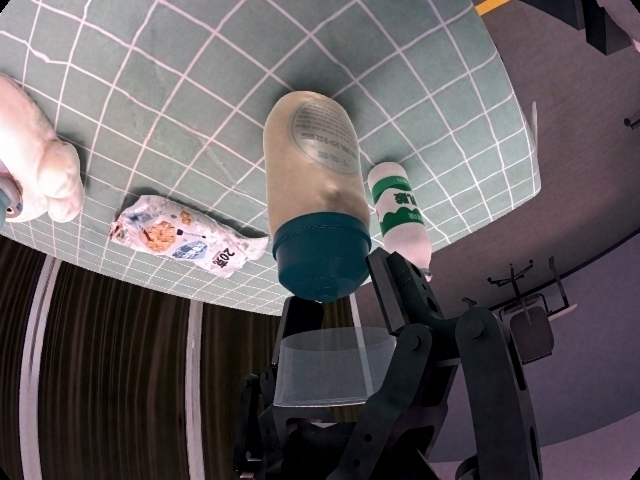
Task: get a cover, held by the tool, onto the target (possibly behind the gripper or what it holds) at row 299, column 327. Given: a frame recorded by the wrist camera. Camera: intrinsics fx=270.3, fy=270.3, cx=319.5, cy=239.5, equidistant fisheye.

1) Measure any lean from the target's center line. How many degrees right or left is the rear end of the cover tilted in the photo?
2.0° left.
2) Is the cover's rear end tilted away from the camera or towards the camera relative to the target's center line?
towards
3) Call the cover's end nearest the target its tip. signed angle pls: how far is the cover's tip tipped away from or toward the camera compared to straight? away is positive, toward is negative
+1.8°
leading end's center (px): (337, 341)
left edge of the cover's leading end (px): (281, 344)
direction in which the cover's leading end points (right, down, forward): [-0.05, -0.84, 0.55]
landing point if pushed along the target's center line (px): (333, 298)
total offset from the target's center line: 2.7 mm
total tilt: 2.7°
